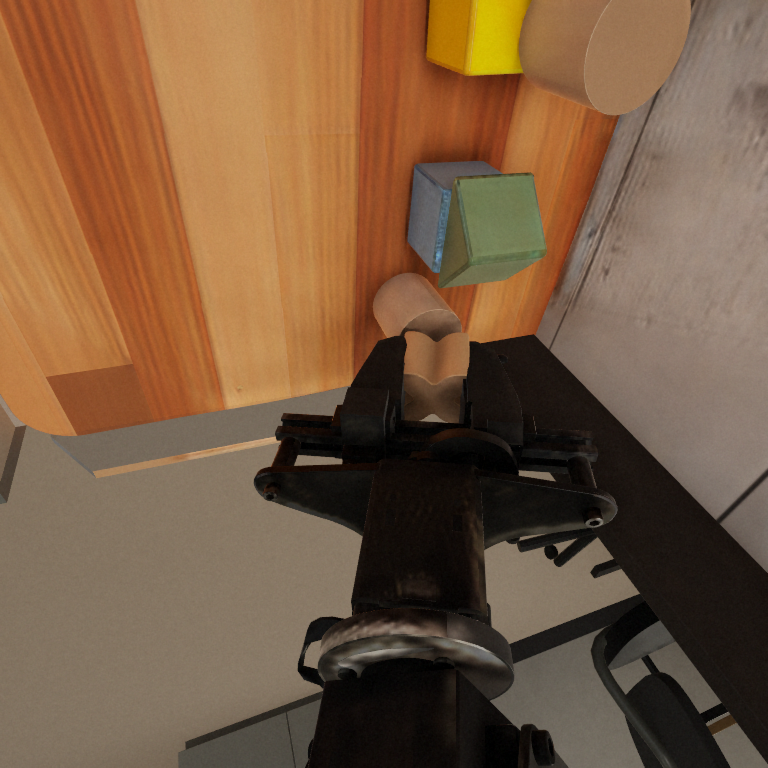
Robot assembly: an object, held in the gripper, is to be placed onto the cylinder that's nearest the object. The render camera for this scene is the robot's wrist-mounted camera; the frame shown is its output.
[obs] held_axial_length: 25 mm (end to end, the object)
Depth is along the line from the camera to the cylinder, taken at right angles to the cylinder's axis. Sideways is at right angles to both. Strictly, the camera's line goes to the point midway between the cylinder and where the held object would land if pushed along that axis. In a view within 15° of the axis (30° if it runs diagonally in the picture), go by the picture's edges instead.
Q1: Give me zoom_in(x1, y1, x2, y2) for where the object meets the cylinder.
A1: zoom_in(340, 300, 520, 480)
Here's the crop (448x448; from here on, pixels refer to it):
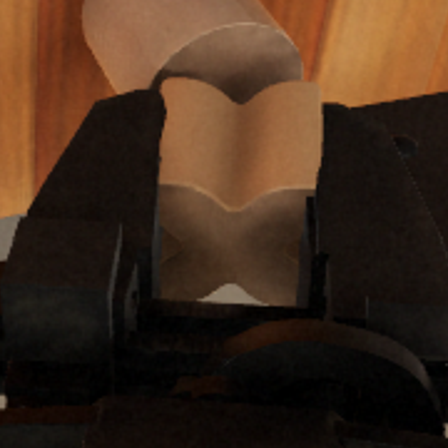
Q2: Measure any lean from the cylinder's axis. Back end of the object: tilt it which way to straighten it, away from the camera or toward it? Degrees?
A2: Away from the camera, 14°
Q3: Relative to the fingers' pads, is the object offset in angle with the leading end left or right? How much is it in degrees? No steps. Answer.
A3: 0°
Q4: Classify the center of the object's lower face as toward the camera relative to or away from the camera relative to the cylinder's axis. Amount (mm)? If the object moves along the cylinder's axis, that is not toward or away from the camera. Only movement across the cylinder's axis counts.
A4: away, 2 mm
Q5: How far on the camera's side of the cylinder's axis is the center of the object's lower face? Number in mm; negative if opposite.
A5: -2
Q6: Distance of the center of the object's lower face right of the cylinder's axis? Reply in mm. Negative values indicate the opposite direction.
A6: -2
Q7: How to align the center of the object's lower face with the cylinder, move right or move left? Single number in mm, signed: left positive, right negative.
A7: -2
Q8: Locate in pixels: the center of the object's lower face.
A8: [239, 141]
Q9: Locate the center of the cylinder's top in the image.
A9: [223, 99]
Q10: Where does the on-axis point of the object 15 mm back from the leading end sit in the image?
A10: [235, 203]
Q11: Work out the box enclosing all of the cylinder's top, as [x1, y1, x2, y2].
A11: [140, 22, 304, 168]
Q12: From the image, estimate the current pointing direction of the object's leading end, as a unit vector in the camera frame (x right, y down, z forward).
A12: [0.12, -0.66, 0.74]
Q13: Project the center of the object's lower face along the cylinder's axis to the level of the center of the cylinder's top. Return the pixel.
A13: [220, 113]
